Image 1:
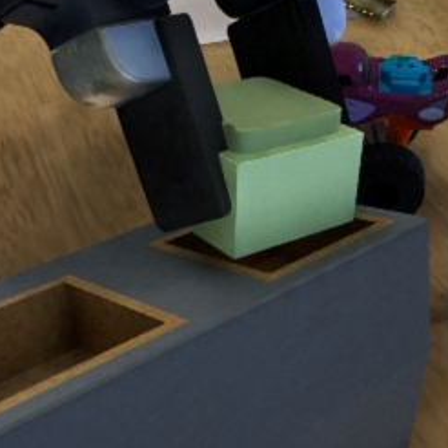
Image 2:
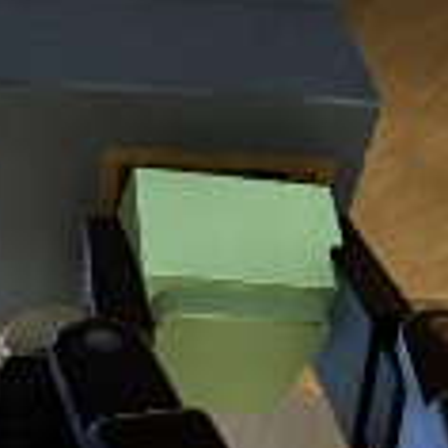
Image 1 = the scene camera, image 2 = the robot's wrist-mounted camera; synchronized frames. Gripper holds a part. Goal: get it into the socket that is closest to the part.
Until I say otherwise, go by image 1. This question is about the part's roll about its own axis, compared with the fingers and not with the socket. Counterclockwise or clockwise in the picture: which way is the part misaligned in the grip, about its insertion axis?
clockwise

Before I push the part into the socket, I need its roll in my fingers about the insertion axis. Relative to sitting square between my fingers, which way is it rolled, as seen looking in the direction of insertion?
Clockwise

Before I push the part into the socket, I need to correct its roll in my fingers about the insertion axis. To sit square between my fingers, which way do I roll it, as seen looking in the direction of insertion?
Counterclockwise

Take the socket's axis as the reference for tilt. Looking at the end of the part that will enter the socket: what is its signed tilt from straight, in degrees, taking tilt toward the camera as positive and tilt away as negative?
-7.0°

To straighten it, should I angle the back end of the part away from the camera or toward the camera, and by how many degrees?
Away from the camera, 7.0 degrees

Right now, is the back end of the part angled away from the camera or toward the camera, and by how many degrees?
Toward the camera, 7.0 degrees

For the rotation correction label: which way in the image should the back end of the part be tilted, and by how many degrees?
Left, 8.4°

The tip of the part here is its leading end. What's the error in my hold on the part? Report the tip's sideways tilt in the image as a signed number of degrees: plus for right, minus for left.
-8.4°

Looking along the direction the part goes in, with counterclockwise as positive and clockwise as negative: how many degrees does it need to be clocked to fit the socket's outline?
5.9°

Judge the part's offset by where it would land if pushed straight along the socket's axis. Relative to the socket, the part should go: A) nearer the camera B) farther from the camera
A

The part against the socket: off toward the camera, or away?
away

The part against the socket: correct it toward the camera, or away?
toward the camera

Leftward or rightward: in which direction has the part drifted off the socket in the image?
Leftward
